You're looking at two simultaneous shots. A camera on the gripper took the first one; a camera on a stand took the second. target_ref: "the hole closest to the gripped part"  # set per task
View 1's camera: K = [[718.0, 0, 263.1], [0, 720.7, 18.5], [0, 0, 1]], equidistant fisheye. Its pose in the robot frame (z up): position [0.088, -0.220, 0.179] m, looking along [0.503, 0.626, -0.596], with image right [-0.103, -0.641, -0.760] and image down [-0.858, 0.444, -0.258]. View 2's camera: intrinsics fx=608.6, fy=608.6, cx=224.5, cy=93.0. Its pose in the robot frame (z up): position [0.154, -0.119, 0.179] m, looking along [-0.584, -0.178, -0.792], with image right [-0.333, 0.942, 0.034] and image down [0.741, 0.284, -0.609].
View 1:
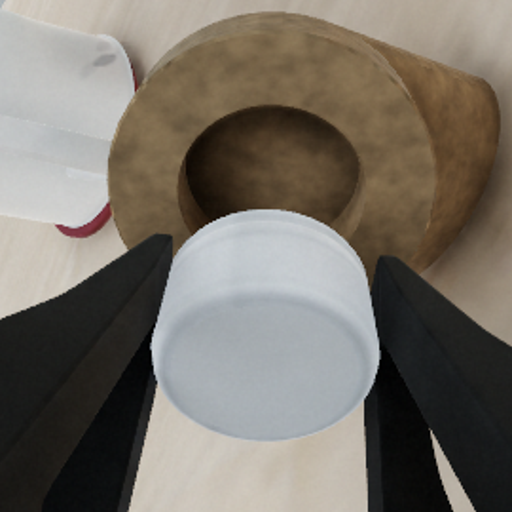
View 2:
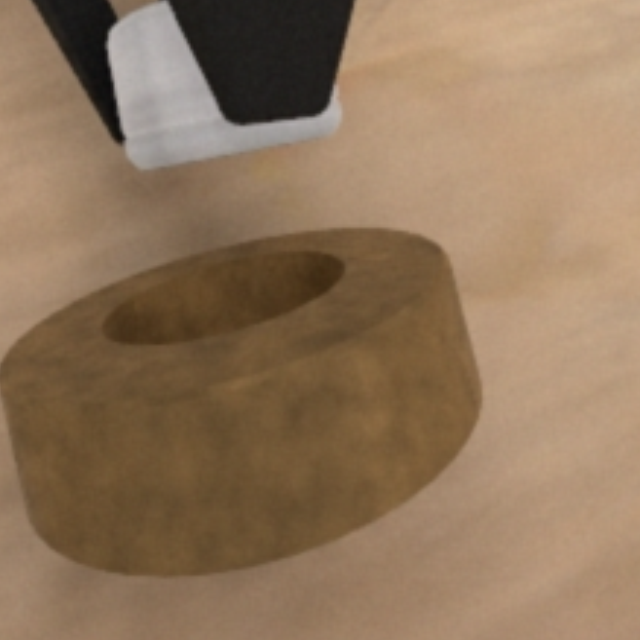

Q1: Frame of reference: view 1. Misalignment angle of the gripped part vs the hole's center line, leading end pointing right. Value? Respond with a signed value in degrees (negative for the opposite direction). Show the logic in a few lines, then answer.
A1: Leading end at [267, 285]
20 mm back along its center line: [264, 368]
If it were straight, that would be at [264, 360]
The difference has a component of 0.5 px right
At about 7.14 px/mm, that's 0.5 / 7.14 = 0.1 mm
Its back end leans asin(0.1 / 20) = 0° that way
Final answer: 0
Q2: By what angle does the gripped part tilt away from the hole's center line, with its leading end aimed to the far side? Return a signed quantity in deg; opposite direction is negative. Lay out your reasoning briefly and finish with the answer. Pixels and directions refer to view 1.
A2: If it were straight, the gripped part would be seen about 33° from end-on
It's seen about 37° from end-on
Its back end leans 37 - 33 = 4° to the far side, so its leading end points to the near side
Final answer: -4
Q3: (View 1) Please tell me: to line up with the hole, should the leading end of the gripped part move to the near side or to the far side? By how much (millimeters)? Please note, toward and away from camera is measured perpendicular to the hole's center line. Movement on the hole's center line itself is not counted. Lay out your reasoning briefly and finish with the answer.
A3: View 1: leading end at [267, 285], hole at [271, 194]
View 2: leading end at [237, 152], hole at [223, 291]
Let g be the gap along the axis, d the offset away from view 1's camera, and s the offset to the right in view 1
s ≈ -0.2 mm
In view 1 it looks 15.1 mm out along the axis: 0.43 g + 0.9 d = 15.1
In view 2 it looks 18.6 mm out along the axis: 0.97 g + 0.14 d + 0.22 s = 18.6
Solving: g = 18.0 mm, d = 8.2 mm
Final answer: Near side, 8.2 mm
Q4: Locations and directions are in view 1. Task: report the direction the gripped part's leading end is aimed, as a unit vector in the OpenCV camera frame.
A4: [0.02, -0.27, 0.96]
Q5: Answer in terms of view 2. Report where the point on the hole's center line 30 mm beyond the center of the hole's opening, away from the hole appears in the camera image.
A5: [173, 84]
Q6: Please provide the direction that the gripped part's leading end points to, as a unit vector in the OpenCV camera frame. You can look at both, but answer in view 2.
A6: [0.18, 0.98, -0.09]
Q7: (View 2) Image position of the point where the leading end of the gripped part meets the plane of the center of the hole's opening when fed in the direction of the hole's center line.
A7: [266, 271]
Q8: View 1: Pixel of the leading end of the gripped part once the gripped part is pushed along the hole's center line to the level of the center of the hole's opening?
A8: [269, 233]
